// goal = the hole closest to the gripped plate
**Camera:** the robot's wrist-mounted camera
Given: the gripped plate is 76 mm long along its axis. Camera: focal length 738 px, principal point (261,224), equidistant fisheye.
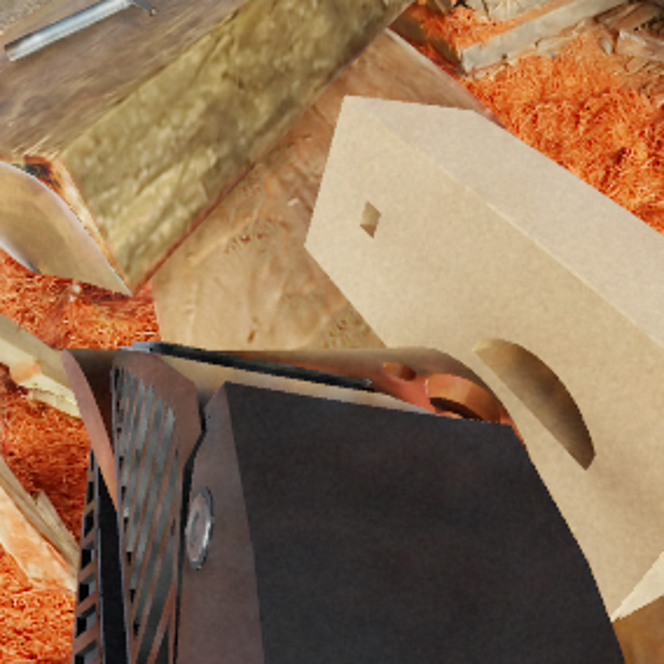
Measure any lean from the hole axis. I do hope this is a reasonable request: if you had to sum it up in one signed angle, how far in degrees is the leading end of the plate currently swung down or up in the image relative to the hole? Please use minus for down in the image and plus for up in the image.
-1.9°
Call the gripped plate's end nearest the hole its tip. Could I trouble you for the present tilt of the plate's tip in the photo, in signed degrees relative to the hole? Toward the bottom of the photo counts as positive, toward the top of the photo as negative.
+1.9°
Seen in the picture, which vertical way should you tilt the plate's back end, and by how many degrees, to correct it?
Down, 1.9°
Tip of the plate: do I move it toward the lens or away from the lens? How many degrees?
Toward the lens, 8.6°
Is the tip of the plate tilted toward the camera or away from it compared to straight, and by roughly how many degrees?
Away from the camera, 8.6°
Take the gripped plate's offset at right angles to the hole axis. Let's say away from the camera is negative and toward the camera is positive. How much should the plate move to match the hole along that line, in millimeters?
+5.2 mm
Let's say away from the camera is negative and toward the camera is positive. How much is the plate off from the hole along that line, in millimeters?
-5.2 mm
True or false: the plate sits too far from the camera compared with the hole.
True
